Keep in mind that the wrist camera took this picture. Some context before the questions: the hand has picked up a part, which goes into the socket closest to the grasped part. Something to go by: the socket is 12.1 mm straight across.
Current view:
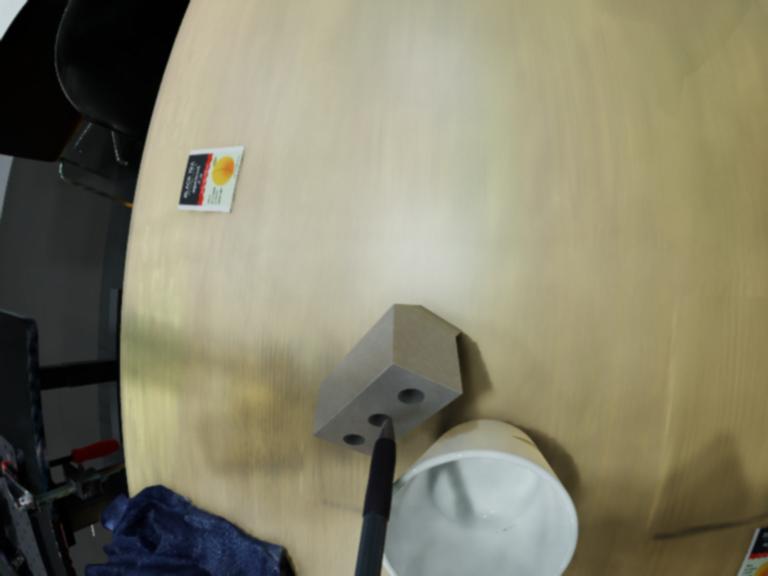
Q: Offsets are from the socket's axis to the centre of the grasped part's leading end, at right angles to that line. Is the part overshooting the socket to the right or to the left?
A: right
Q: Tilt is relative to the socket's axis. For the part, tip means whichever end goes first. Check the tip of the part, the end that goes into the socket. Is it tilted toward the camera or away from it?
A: Away from it
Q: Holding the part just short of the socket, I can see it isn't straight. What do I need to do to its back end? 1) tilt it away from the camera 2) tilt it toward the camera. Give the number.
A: 1
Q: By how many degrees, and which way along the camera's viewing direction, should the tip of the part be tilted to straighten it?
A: 8.1° toward the camera
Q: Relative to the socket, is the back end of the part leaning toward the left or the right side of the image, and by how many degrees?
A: Toward the left side, 4.6 degrees
